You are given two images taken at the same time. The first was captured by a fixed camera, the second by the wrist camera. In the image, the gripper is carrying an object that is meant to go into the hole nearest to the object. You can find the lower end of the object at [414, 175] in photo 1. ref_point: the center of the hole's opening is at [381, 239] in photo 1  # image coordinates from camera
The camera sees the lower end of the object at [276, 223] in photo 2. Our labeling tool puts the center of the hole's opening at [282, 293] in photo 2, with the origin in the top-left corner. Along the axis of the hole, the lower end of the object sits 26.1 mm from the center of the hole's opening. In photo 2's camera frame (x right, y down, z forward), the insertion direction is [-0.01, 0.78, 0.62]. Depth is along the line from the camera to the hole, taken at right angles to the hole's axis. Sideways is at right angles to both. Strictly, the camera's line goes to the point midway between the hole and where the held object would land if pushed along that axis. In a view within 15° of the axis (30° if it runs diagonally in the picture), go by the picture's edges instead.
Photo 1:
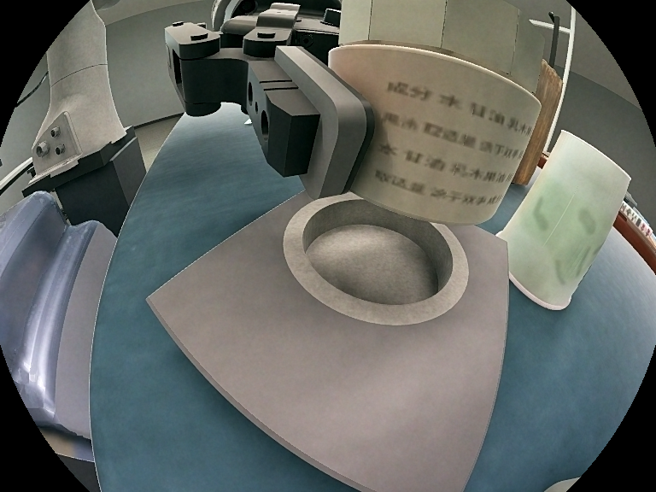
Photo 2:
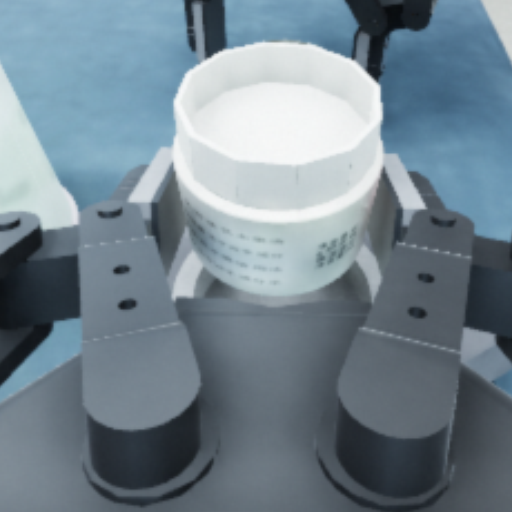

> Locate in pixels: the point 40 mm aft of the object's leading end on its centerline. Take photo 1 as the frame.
[442, 32]

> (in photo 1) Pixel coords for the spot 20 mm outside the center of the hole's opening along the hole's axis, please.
[394, 188]

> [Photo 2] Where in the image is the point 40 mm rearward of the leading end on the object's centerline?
[278, 109]

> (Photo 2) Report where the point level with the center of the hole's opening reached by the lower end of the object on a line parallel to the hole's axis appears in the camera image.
[275, 281]

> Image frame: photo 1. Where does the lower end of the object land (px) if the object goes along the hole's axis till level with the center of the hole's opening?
[393, 245]

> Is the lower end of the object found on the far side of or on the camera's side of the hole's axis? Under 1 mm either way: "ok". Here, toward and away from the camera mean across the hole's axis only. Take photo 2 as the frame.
far side

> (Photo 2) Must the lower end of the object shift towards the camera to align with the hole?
yes

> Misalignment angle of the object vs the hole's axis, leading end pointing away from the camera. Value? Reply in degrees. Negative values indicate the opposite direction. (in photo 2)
1
